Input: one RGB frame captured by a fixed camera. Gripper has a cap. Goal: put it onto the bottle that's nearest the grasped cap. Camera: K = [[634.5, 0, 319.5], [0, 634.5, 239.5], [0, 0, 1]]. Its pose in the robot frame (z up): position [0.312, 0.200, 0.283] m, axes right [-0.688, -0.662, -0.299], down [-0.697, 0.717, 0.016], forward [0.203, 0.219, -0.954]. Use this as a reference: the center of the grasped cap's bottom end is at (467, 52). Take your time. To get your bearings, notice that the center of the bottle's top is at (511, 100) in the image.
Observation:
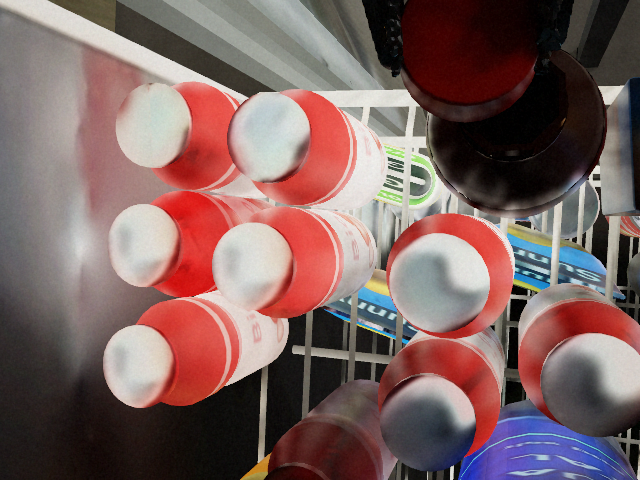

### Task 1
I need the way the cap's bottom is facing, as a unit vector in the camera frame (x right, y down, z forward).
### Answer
[0.22, -0.04, 0.98]

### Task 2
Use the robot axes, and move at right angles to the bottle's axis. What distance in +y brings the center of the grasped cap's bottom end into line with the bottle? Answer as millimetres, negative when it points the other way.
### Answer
+0.8

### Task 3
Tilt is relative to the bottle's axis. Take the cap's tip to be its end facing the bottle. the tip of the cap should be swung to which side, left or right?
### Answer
right

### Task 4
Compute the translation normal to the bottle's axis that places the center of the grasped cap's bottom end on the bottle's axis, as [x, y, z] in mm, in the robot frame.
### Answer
[-14.1, 0.8, 0.0]

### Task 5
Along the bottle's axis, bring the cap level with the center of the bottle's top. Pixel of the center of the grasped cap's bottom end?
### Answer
(468, 58)

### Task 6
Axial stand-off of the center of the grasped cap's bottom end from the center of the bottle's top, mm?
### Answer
Hard to tell from nearly end-on: probably 0 to 11 mm. A look from the side would help.

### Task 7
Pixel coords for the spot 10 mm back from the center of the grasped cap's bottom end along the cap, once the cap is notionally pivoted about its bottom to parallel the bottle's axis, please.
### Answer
(463, 40)

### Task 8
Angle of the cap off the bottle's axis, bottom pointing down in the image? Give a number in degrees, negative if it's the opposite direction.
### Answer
-1

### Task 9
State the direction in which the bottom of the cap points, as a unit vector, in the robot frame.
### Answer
[0.08, 0.04, -1.00]

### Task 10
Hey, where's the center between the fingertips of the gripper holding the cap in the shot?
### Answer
(469, 64)

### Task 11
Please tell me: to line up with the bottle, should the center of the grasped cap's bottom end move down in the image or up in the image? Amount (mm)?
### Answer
10.4 mm down

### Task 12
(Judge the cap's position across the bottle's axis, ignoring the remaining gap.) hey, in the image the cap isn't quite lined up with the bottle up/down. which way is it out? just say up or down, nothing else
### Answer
up

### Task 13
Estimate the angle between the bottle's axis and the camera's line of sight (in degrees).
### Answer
11
